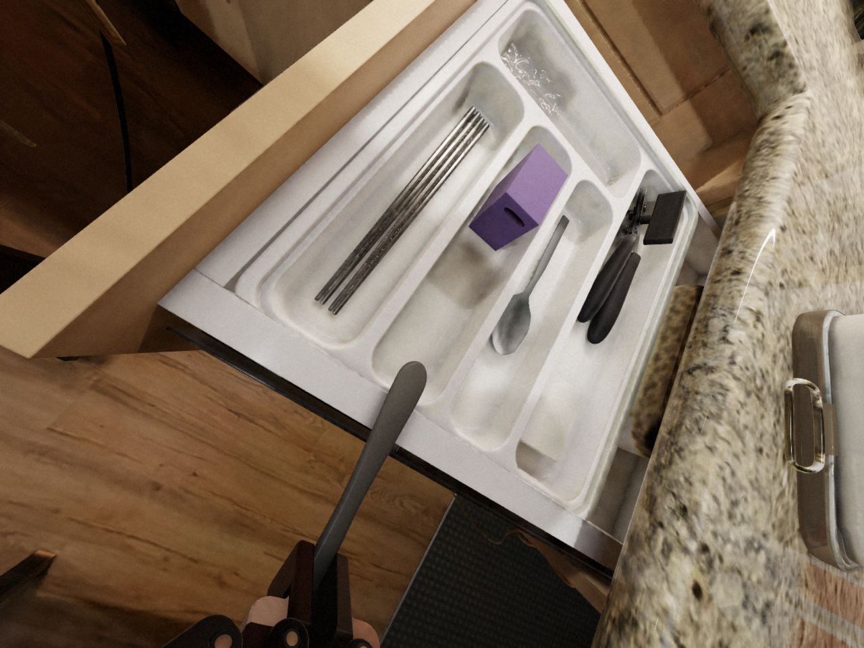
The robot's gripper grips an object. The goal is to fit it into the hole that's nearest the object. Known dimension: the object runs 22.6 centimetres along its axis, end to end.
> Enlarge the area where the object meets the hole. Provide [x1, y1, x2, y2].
[180, 110, 530, 460]
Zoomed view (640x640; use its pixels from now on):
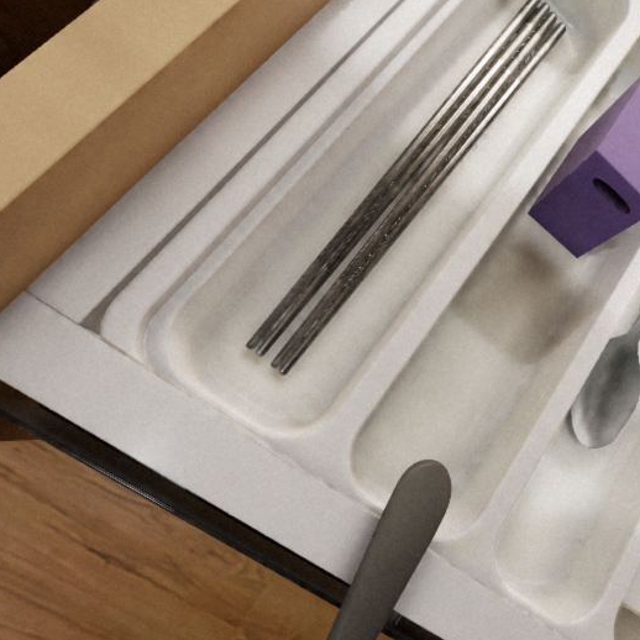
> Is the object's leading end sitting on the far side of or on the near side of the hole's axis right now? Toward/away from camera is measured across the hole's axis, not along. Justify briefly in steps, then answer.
Leading end at (439,462), hole at (611,196)
Gap along the axis ≈ 130.6 mm
Pushed straight in, it lands at (604,200)
Its miss has a component of 7.1 px to the far side
Scale that way ≈ 1.84 px/mm
Offset = 7.1 / 1.84 = 3.9 mm
So: far side
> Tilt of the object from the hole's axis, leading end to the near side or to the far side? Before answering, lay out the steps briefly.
If it were straight, the object would be seen about 84° from end-on
It's seen about 72° from end-on
Its tail end leans 84 - 72 = 12° to the near side, so its leading end points to the far side
So: far side
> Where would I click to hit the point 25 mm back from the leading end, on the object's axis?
(405,528)
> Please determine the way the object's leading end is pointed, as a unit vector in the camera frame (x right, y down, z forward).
[0.42, -0.78, 0.46]
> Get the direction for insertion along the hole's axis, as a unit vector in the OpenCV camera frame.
[0.52, -0.81, 0.26]
